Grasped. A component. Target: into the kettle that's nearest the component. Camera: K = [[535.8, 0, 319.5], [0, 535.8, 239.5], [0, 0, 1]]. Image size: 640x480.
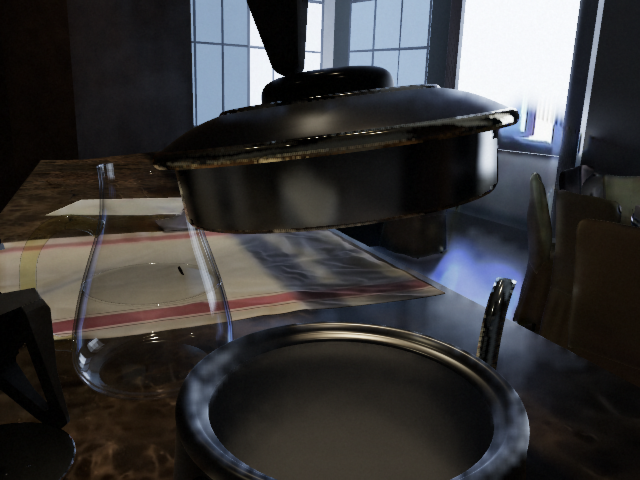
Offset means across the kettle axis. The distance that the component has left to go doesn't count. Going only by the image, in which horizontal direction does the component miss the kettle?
Leftward

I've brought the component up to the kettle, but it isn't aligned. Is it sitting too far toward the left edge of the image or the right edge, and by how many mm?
The left edge, 4.6 mm

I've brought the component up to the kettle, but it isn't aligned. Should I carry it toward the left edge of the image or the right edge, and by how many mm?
The right edge, 4.6 mm

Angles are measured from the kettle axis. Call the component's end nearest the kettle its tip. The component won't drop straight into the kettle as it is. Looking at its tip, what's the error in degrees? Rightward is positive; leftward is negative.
+9°

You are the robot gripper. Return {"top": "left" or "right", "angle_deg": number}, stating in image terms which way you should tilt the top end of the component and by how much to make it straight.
{"top": "right", "angle_deg": 9}

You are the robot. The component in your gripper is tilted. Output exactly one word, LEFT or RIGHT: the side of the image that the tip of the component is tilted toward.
RIGHT

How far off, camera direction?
8.7 mm too close to the camera.
